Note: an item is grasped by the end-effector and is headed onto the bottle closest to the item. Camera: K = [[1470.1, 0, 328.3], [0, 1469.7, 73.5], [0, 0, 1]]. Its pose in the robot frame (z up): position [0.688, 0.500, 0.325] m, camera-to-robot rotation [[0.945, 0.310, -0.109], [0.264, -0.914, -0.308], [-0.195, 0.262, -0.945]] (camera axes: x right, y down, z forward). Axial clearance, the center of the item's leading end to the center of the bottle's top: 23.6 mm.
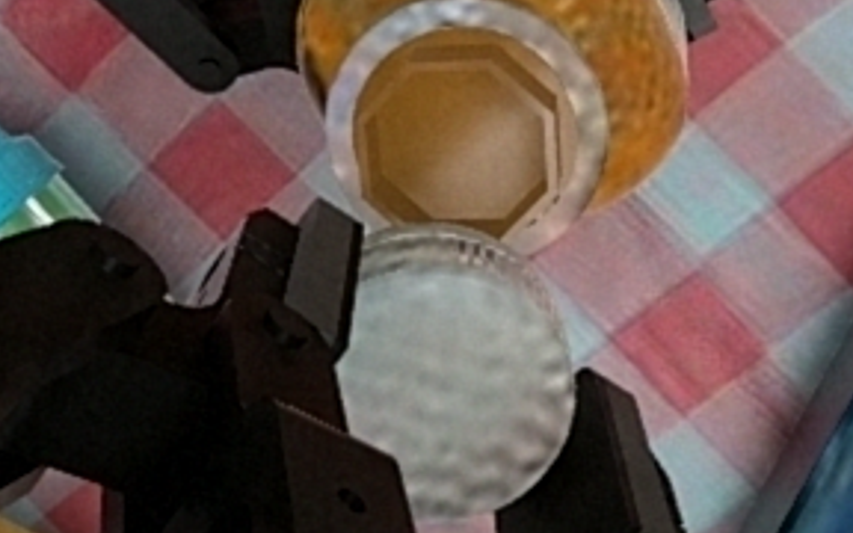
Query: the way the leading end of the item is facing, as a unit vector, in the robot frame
[-0.14, -0.04, -0.99]
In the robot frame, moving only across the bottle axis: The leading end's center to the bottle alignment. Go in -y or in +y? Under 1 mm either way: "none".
+y
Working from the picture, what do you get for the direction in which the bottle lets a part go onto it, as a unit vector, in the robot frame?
[0.00, 0.00, -1.00]
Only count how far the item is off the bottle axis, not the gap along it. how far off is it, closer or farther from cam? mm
farther, 17.8 mm
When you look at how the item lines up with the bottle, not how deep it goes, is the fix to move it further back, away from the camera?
No
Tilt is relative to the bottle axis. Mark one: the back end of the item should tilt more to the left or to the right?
left
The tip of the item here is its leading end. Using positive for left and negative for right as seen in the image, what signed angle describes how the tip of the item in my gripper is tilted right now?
8°
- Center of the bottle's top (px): (455, 158)
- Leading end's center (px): (428, 350)
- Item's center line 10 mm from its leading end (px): (428, 386)
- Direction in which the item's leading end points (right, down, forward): [0.05, -0.27, 0.96]
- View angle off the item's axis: 26 degrees
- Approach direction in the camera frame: [0.19, -0.26, 0.95]
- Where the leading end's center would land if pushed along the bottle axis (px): (449, 278)
